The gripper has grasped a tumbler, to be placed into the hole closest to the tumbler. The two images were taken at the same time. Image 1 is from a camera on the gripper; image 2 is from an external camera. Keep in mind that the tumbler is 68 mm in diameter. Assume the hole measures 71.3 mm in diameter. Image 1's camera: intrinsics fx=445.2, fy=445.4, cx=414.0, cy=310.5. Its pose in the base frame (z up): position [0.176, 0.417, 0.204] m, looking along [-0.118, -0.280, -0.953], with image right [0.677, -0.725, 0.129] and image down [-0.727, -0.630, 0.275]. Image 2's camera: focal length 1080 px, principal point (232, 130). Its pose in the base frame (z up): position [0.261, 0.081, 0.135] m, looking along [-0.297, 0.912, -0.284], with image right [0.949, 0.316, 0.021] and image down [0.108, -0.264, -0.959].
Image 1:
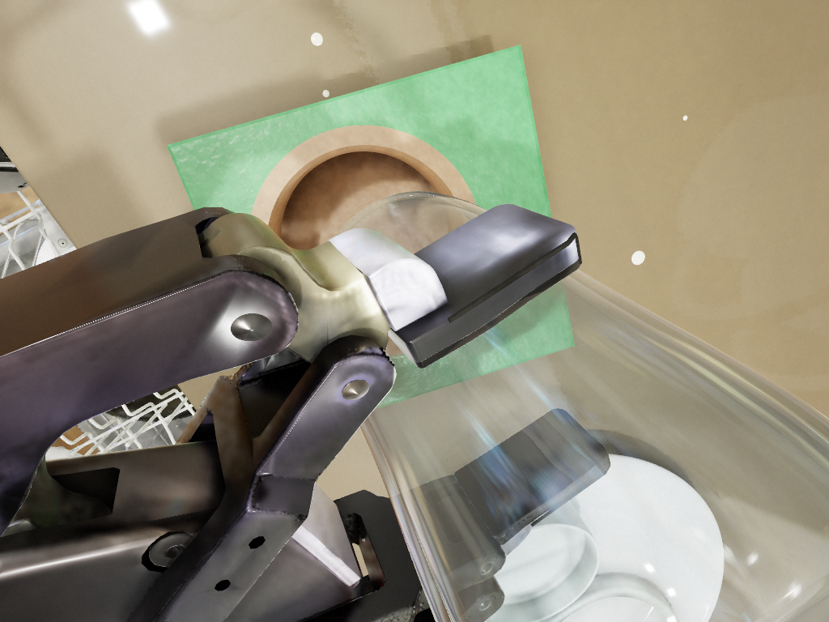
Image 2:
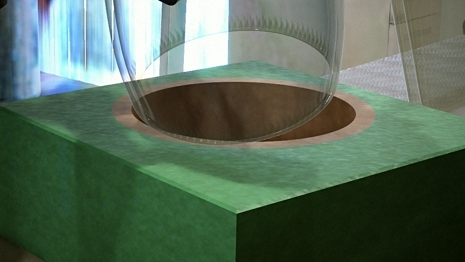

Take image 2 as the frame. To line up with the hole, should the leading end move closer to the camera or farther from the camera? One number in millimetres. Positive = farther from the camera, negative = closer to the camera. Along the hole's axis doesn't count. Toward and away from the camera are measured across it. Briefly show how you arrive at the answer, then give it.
Leading end at (234, 83), hole at (243, 108)
Gap along the axis ≈ 12.2 mm
Pushed straight in, it lands at (233, 121)
Its miss has a component of 13.2 px closer to the camera
Scale that way ≈ 0.87 px/mm
Offset = 13.2 / 0.87 = 15.2 mm
Final answer: +15.2
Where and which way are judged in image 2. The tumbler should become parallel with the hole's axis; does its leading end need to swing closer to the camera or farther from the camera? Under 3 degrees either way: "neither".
closer
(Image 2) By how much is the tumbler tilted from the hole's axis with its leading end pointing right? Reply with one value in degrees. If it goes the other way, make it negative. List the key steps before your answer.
Leading end at (234, 83)
20 mm back along its center line: (227, 26)
If it were straight, that would be at (235, 17)
The difference has a component of 7.4 px left
At about 3.4 px/mm, that's 7.4 / 3.4 = 2.2 mm
Its back end leans asin(2.2 / 20) = 6° that way, so its leading end points right
Final answer: +6
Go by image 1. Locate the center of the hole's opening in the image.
(369, 250)
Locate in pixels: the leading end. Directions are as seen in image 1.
(408, 282)
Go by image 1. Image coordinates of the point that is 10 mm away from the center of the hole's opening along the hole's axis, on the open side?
(370, 255)
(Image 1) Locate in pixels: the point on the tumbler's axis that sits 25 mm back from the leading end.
(438, 318)
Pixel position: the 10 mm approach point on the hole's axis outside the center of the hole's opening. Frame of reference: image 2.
(244, 78)
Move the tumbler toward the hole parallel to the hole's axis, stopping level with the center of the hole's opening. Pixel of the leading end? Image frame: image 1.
(404, 275)
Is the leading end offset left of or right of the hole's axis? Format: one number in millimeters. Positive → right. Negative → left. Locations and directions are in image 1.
+12.5
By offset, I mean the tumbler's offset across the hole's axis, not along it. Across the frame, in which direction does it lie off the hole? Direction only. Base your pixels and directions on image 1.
right
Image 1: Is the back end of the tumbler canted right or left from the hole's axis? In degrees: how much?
15 degrees right
